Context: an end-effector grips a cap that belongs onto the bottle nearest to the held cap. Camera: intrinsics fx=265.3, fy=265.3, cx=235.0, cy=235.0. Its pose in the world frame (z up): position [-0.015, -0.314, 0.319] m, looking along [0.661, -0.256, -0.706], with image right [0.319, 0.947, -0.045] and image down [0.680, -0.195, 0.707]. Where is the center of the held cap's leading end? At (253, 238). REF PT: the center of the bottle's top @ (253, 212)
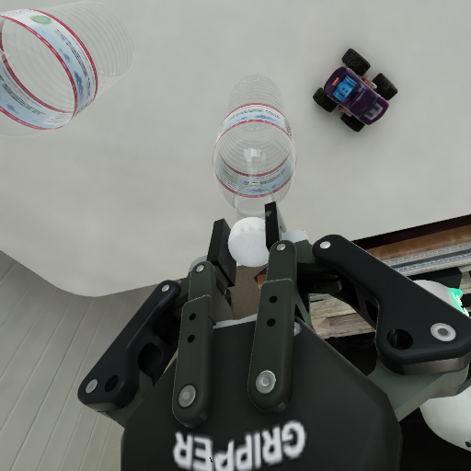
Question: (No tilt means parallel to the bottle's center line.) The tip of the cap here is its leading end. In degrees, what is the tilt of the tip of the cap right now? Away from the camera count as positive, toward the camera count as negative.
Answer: +18°
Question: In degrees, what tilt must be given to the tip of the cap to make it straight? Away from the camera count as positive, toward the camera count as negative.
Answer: -18°
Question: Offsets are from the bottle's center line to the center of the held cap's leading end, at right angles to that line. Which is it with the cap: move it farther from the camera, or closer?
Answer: Move it closer to the camera, 8.8 mm.
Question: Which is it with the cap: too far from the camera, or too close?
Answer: Too far from the camera, 8.8 mm.
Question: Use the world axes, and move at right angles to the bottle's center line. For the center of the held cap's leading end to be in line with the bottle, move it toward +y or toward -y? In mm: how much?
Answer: 2.4 mm +y
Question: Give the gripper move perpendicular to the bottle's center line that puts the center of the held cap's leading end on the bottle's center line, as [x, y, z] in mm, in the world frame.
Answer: [-8.4, 2.4, 0.0]
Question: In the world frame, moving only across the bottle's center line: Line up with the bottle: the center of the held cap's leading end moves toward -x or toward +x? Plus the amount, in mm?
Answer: 8.4 mm -x
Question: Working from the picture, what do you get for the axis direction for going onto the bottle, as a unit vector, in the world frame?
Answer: [0.00, 0.00, -1.00]
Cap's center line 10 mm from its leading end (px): (251, 246)
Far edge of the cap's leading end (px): (252, 258)
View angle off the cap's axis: 28 degrees
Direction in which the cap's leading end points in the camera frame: [0.14, -0.46, 0.88]
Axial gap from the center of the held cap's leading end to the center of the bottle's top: 13.3 mm
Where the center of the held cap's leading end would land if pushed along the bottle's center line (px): (253, 223)
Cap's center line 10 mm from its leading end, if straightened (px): (253, 250)
